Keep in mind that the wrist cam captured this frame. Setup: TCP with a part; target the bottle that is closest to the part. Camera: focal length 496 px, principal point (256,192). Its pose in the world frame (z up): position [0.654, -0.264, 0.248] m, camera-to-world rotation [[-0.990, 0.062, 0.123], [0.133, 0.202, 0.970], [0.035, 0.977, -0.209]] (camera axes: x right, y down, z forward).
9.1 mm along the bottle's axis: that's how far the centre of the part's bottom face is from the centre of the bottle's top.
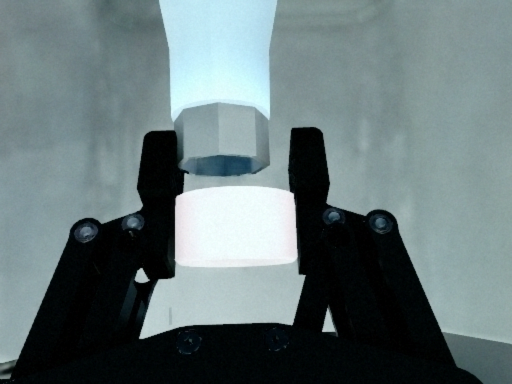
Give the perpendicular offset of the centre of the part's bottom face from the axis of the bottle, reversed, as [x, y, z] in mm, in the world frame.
[3.5, 1.4, 0.0]
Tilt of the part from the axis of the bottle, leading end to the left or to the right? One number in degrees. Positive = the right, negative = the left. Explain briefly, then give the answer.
Leading end at (235,199)
10 mm back along its center line: (236,238)
If it were straight, that would be at (236,238)
The difference has a component of 0.2 px to the left
At about 4.05 px/mm, that's 0.2 / 4.05 = 0.0 mm
Its tail end leans asin(0.0 / 10) = 0° that way
So: 0
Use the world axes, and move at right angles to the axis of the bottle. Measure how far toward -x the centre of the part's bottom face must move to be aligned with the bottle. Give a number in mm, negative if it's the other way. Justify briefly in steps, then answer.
Move to the right ≈ -3.2 mm, along [-0.98, 0.18, 0.00]
Move further from the camera ≈ 2.0 mm, along [0.18, 0.98, 0.00]
x: -3.2 × -0.98 + 2.0 × 0.18 = 3.5 mm
So: -3.5
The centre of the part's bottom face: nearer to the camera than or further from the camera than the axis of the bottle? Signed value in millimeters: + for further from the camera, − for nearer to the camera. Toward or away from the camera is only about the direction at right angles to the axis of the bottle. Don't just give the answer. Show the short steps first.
Leading end at (235,199), bottle at (222,166)
Gap along the axis ≈ 9.1 mm
Pushed straight on, it lands at (234,164)
Its miss has a component of 2.1 px nearer to the camera
Scale that way ≈ 1.02 px/mm
Offset = 2.1 / 1.02 = 2.1 mm
So: -2.1
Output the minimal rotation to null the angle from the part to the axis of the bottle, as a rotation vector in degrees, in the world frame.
[0, 0, 0]
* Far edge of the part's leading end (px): (235,209)
